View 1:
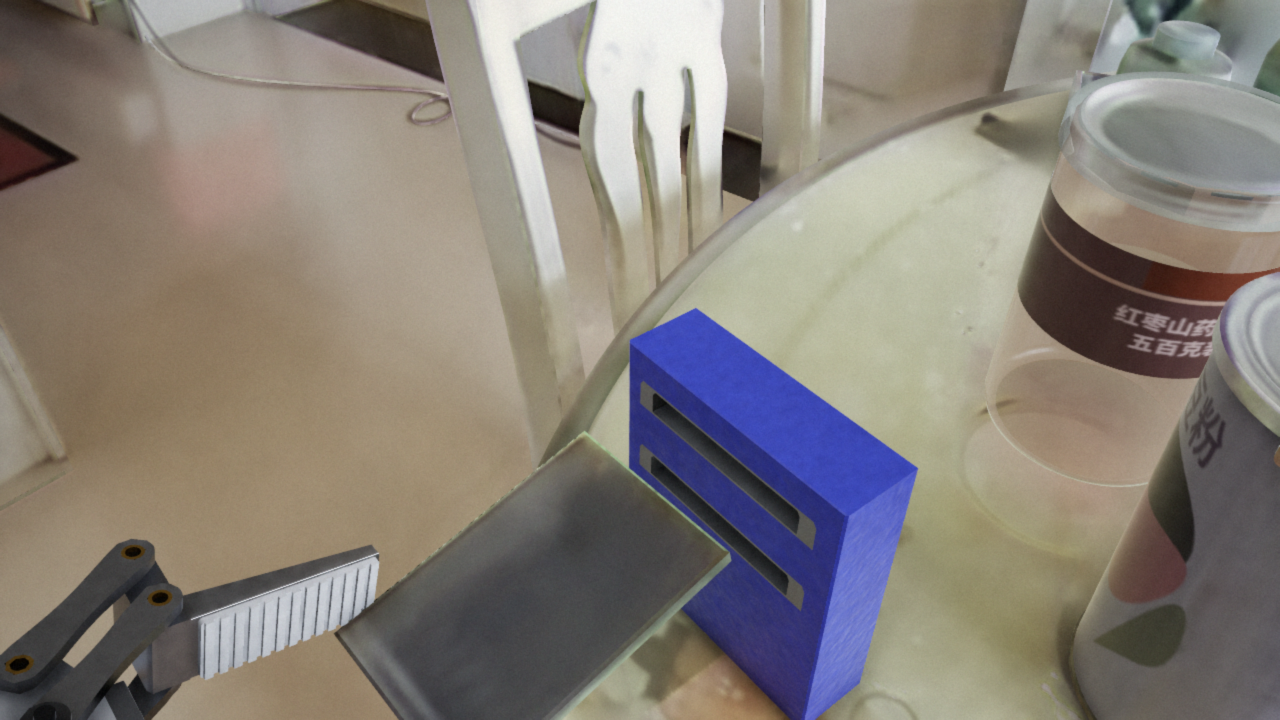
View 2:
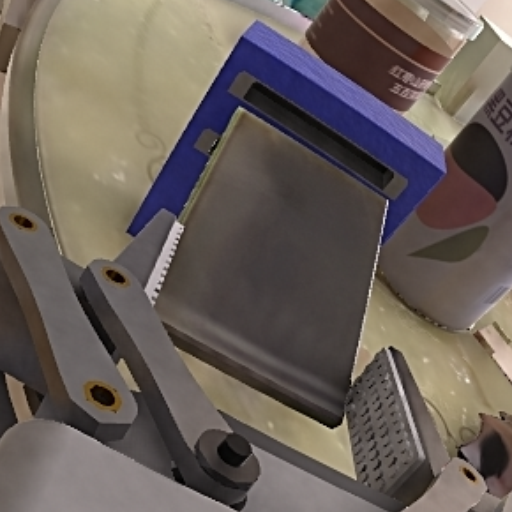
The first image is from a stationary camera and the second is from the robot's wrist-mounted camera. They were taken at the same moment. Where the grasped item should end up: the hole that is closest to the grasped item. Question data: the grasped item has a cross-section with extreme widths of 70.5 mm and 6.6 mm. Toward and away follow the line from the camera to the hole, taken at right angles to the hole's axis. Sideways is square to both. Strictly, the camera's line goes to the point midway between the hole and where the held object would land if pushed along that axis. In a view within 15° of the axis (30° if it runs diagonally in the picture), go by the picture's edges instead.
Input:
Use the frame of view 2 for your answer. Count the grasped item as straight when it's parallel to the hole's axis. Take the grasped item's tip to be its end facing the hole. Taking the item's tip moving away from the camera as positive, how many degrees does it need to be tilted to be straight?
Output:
13.4°
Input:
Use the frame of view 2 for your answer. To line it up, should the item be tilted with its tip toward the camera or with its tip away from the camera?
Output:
Tilt it 13.4° with its tip away from the camera.
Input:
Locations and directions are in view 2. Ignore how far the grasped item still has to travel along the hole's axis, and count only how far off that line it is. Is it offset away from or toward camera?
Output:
Toward
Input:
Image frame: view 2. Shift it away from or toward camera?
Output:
Away
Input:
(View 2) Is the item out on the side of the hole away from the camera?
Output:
No
